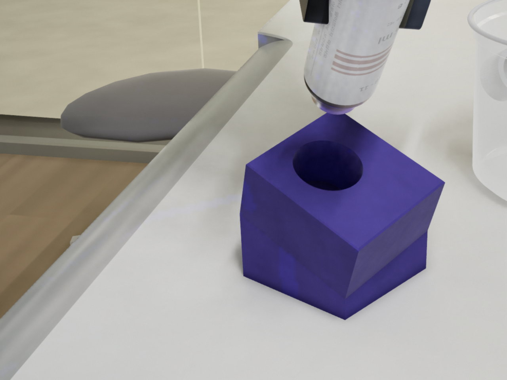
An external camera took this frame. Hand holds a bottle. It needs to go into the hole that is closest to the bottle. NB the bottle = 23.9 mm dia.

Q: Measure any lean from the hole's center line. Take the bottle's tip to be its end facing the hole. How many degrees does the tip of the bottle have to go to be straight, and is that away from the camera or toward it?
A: 14°, toward the camera
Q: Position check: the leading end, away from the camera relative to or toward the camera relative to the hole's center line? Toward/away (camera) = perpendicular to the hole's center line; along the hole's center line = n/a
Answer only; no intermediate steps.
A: Away
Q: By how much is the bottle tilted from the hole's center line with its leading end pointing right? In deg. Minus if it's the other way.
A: -3
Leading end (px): (334, 94)
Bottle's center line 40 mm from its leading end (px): (360, 12)
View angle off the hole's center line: 47°
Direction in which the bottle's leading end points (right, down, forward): [-0.10, 0.49, 0.87]
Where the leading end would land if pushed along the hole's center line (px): (321, 156)
